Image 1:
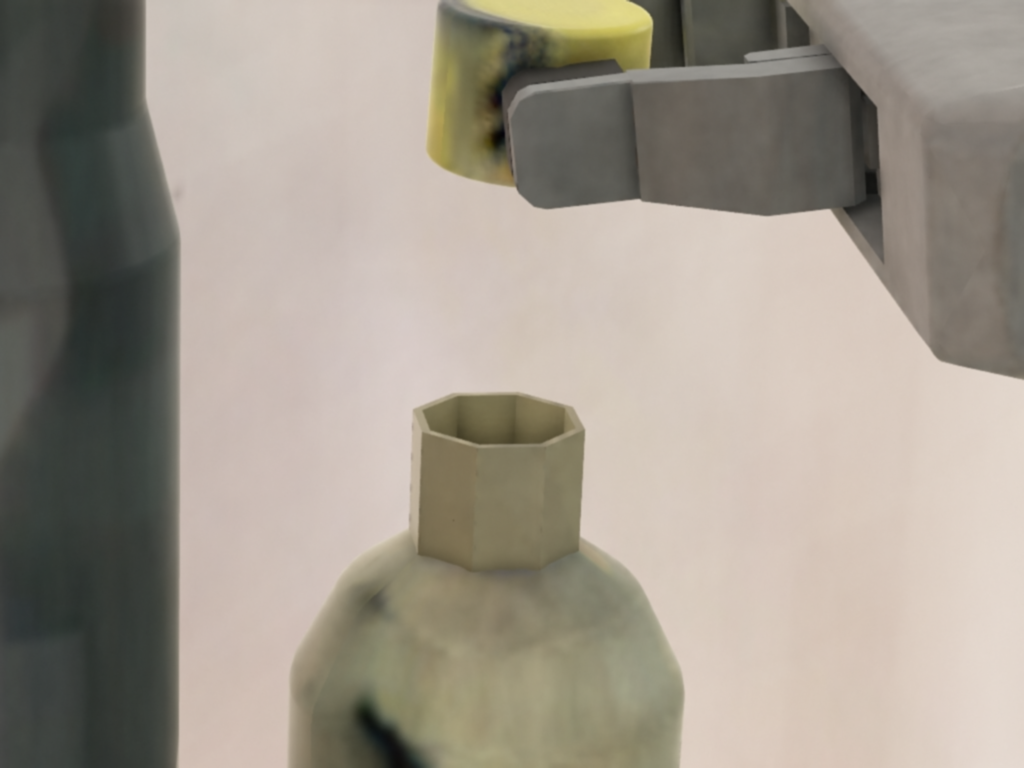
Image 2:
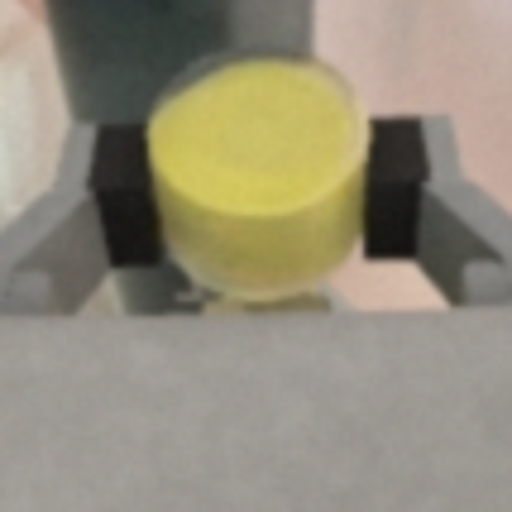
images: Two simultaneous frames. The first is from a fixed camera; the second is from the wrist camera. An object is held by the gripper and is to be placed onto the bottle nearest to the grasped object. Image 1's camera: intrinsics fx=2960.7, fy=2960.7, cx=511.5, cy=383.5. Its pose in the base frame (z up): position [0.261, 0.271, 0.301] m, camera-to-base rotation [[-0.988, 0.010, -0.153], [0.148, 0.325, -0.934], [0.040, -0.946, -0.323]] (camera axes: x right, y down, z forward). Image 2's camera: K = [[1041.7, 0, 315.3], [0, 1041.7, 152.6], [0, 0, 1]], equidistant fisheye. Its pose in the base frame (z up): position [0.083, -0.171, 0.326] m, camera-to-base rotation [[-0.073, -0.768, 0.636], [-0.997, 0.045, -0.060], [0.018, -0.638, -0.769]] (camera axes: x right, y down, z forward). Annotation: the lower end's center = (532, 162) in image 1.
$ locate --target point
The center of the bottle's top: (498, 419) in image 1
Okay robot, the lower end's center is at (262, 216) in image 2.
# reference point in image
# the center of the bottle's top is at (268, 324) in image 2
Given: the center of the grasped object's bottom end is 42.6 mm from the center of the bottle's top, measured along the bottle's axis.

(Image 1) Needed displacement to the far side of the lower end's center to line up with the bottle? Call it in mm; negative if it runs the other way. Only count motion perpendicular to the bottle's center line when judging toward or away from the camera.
-0.3
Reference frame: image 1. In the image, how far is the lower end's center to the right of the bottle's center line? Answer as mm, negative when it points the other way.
3.8
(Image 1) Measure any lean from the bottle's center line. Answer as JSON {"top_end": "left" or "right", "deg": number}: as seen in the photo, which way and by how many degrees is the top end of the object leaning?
{"top_end": "right", "deg": 2}
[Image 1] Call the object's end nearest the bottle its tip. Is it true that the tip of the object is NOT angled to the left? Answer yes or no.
no
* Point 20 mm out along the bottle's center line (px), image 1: (503, 300)
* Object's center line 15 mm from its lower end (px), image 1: (540, 69)
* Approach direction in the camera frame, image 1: [-0.04, 0.95, 0.32]
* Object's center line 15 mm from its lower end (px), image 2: (259, 162)
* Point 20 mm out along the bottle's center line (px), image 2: (266, 271)
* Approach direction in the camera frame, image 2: [-0.02, 0.64, 0.77]
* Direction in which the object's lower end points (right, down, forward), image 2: [-0.01, 0.61, 0.79]
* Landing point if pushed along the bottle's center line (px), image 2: (268, 340)
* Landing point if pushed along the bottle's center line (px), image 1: (521, 419)
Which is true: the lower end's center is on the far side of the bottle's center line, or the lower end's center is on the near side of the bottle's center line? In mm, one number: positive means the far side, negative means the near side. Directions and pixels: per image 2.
-3.8
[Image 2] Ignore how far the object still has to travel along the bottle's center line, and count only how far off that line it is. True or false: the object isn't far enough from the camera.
True
